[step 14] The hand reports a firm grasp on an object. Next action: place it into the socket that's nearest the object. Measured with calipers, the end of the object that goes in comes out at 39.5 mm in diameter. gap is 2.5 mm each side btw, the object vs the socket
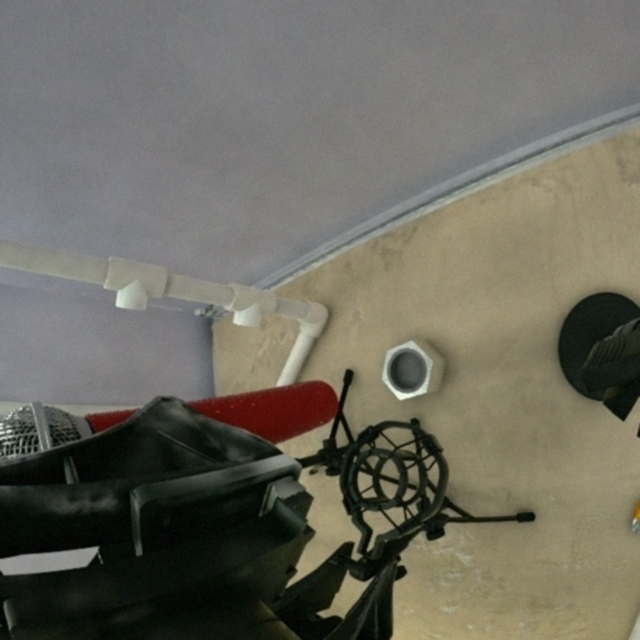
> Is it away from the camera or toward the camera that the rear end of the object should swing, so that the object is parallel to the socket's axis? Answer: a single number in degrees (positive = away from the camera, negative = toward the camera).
+10
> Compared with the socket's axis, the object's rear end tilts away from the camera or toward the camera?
toward
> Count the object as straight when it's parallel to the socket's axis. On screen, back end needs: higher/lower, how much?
Higher, 5°
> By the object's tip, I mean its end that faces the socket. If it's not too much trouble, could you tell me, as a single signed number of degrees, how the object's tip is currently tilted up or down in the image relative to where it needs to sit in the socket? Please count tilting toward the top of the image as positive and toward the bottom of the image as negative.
+5°
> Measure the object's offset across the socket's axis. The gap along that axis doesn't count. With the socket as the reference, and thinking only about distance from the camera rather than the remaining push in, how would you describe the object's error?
Further from the camera than the target
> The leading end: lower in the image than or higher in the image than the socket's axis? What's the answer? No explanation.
lower
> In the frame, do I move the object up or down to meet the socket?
up
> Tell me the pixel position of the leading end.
[319, 402]
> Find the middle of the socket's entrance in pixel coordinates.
[406, 370]
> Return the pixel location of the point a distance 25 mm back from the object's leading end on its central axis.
[301, 407]
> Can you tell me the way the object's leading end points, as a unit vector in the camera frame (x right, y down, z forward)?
[0.54, 0.05, 0.84]
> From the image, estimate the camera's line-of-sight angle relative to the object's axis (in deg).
35
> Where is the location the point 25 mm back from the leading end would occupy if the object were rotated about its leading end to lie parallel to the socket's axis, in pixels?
[297, 404]
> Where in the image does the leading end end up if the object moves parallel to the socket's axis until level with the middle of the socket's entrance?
[399, 390]
